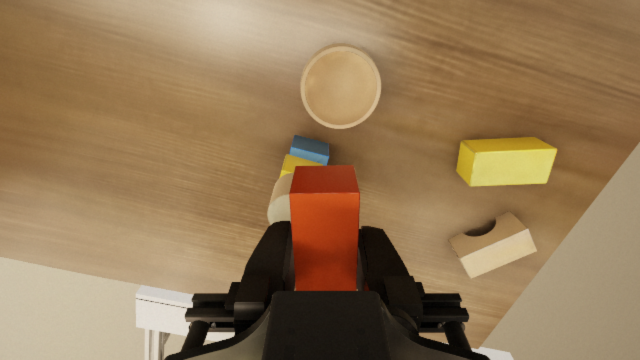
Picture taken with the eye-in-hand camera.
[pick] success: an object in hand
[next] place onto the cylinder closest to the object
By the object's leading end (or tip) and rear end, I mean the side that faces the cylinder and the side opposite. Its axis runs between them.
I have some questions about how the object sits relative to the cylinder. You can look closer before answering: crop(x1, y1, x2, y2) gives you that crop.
crop(230, 130, 430, 330)
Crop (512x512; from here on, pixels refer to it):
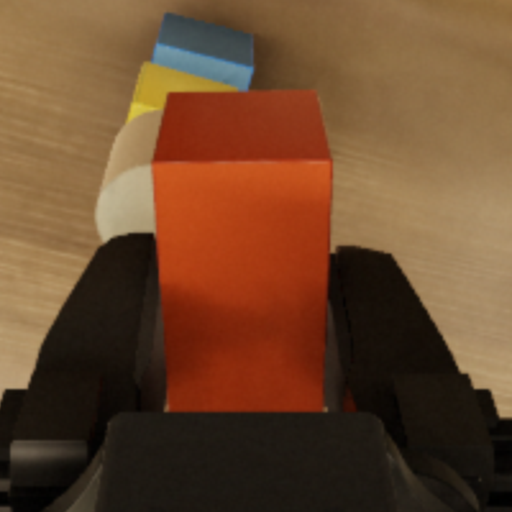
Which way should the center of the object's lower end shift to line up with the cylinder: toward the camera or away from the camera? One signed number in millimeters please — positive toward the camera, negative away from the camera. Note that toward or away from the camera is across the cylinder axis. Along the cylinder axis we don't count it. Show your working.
Leading end at (243, 225), cylinder at (158, 220)
Gap along the axis ≈ 16.5 mm
Pushed straight on, it lands at (243, 184)
Its miss has a component of 42.7 px toward the camera
Scale that way ≈ 3.69 px/mm
Offset = 42.7 / 3.69 = 11.6 mm
Answer: -11.6
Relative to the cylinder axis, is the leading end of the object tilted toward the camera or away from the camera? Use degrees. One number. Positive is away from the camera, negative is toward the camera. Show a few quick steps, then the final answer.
Leading end at (243, 225)
20 mm back along its center line: (245, 283)
If it were straight, that would be at (244, 285)
The difference has a component of 2.2 px toward the camera
At about 4.35 px/mm, that's 2.2 / 4.35 = 0.5 mm
Its rear end leans asin(0.5 / 20) = 1° that way, so its leading end points away from the camera
Answer: 1
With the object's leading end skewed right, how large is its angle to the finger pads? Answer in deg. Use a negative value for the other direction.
0
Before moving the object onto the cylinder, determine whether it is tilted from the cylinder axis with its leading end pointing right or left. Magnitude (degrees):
0 deg
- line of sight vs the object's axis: 32 deg
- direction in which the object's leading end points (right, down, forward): [0.00, -0.42, 0.91]
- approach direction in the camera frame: [0.01, -0.45, 0.89]
